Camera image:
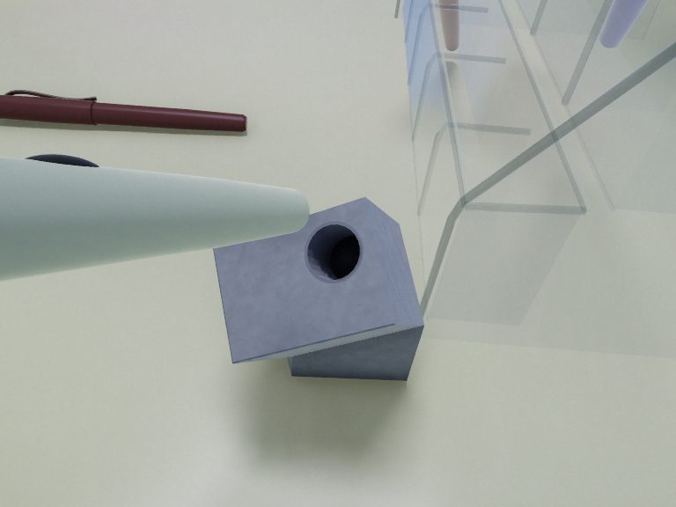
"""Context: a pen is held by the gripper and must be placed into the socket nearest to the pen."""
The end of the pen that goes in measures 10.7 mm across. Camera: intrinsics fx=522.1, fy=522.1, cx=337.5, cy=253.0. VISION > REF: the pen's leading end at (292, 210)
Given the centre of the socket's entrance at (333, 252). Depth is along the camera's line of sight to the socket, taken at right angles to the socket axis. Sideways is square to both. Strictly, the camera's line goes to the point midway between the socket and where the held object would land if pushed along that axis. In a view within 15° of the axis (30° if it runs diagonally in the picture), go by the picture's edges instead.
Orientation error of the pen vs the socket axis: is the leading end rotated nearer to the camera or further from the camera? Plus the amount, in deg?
further, 7°
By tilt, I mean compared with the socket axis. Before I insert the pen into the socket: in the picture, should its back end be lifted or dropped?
Lifted
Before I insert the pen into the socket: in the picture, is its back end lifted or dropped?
Dropped
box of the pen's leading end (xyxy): [273, 190, 311, 231]
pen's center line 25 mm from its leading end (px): (238, 212)
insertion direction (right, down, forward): [0.34, 0.13, 0.93]
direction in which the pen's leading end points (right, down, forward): [0.31, -0.09, 0.95]
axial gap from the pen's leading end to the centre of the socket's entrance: 27.5 mm
